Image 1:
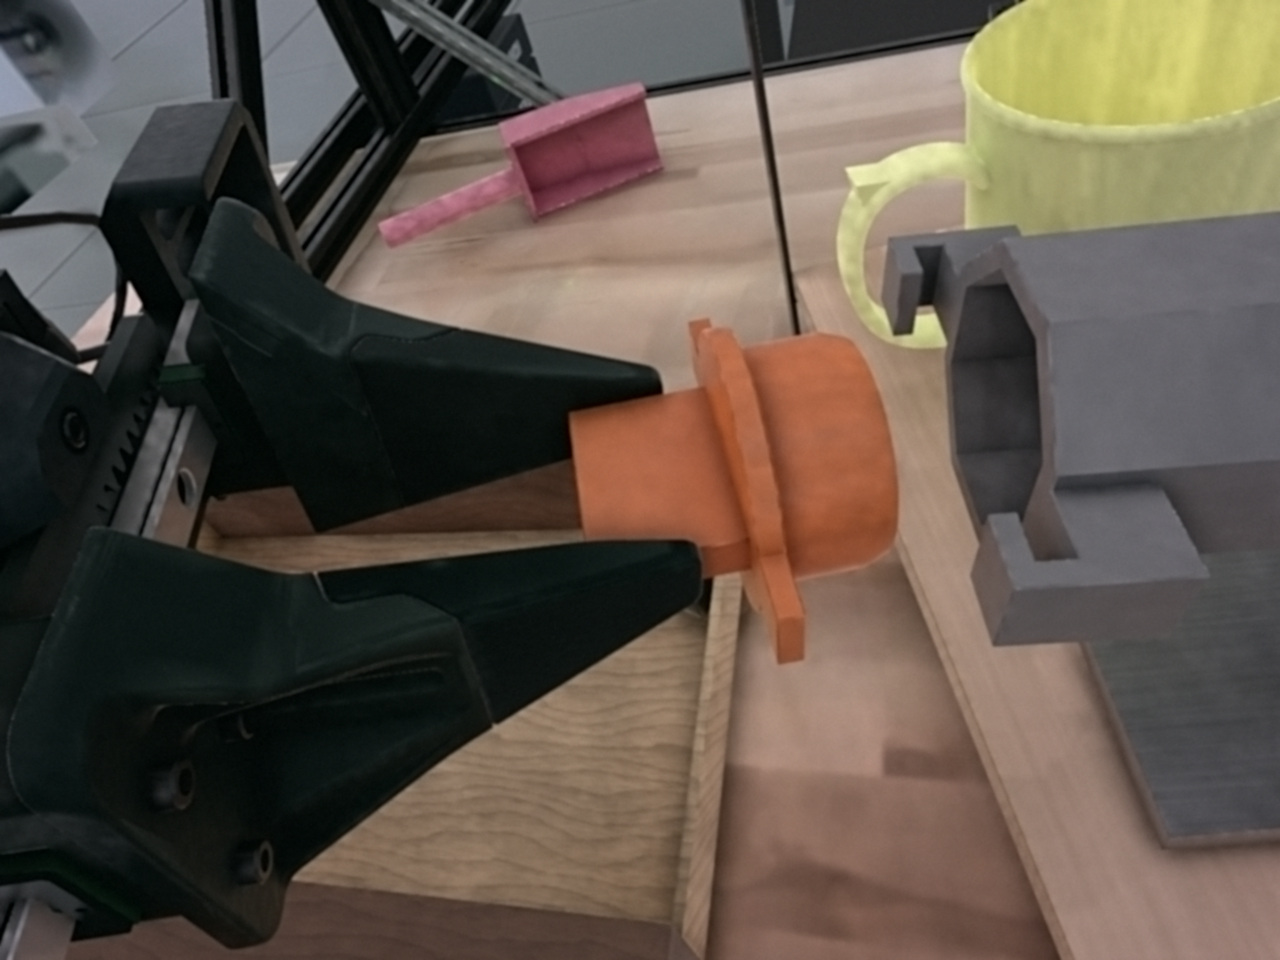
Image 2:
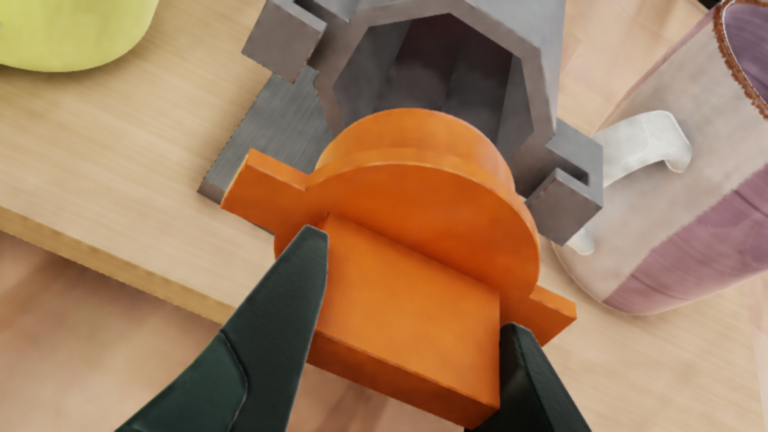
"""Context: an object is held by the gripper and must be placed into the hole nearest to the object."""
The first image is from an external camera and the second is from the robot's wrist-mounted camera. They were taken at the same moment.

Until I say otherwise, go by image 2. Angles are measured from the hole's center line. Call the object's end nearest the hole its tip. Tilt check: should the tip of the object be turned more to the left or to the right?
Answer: right

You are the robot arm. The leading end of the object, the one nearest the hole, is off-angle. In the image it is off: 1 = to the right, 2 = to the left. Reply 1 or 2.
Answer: 2

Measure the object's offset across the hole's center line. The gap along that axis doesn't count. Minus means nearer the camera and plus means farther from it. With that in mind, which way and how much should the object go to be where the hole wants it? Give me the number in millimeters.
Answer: -4.7 mm

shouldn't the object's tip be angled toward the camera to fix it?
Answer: no

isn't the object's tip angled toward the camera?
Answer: yes

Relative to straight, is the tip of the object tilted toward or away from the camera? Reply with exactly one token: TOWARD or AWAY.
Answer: TOWARD
